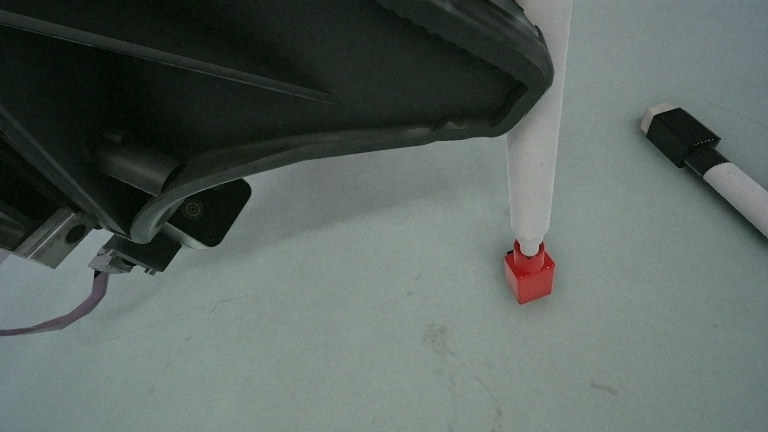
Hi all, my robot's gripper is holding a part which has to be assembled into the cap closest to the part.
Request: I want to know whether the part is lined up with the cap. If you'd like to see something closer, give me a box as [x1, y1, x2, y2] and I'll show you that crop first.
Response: [460, 160, 600, 300]
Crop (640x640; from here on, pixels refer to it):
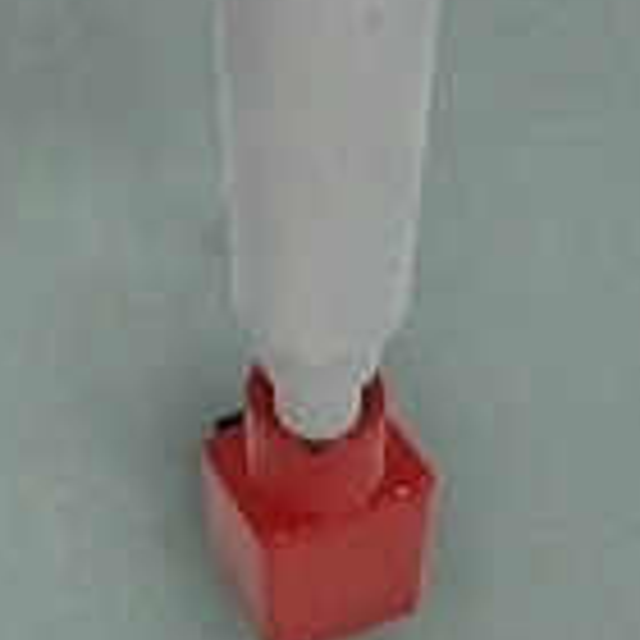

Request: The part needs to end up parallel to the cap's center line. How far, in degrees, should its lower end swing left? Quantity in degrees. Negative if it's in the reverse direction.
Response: 0

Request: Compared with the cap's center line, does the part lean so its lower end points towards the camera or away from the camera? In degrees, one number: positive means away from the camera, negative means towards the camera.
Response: 1

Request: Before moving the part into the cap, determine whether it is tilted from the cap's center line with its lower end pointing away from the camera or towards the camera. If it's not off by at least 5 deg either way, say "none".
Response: none

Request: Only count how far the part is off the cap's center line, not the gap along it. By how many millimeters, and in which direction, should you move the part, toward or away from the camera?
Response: 5.9 mm away from the camera

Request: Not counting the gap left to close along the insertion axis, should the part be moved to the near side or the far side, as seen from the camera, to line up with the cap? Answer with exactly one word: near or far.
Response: far

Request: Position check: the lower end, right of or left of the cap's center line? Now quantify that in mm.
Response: right, 0.1 mm

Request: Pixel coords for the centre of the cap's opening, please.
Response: x=314, y=391

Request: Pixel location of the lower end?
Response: x=316, y=446

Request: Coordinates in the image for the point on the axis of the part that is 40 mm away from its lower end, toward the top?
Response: x=323, y=33

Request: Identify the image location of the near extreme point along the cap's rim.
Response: x=314, y=436

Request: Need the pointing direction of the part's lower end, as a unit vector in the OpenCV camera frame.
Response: [0.35, 0.59, 0.73]

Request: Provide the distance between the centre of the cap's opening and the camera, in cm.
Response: 10.9 cm

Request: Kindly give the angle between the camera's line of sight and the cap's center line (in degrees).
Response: 32 deg

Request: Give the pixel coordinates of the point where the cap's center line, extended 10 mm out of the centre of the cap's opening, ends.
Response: x=314, y=313

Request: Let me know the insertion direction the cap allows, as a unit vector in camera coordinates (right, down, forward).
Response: [0.35, 0.60, 0.72]

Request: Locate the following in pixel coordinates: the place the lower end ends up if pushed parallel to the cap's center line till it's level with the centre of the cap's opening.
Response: x=316, y=464

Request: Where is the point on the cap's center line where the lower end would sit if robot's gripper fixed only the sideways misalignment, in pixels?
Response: x=314, y=373
